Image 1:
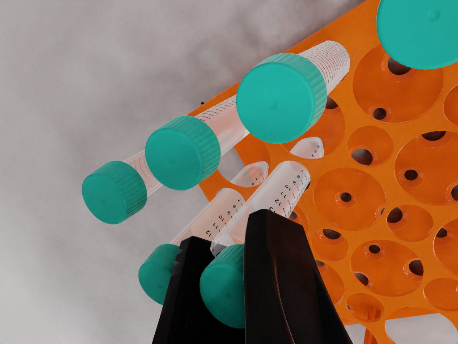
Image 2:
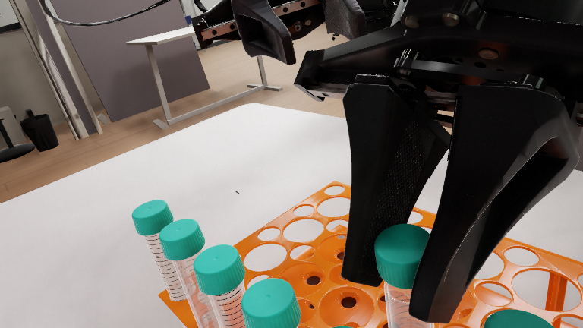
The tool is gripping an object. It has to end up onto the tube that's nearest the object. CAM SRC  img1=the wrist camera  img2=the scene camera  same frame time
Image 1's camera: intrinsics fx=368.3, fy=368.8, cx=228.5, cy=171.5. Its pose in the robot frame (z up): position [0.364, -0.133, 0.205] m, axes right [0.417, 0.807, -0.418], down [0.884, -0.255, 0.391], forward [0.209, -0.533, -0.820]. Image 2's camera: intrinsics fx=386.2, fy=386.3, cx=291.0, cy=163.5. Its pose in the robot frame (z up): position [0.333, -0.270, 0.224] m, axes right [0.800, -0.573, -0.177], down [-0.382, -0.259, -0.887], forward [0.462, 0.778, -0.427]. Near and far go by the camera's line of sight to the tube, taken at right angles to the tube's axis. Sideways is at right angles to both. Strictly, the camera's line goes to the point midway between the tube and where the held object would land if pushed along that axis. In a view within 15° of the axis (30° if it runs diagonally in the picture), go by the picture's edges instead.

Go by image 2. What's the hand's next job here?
Tilt the object's tail end 5.4° right and 8.0° away from the camera, pivoting on its leading end. Shift the object 0.67 cm towards the camera. Then guide it straight on.
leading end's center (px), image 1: (247,276)
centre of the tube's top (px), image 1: (233,256)
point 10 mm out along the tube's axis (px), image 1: (219,277)
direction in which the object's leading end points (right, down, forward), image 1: [0.50, -0.24, 0.83]
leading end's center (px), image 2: (407,264)
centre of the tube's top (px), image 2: (408,286)
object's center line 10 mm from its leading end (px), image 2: (403,245)
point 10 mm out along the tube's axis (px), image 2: (406,264)
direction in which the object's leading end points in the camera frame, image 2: [0.29, 0.81, 0.51]
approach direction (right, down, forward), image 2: [0.18, 0.89, 0.43]
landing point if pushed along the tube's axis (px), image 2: (407,273)
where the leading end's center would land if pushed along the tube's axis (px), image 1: (252,269)
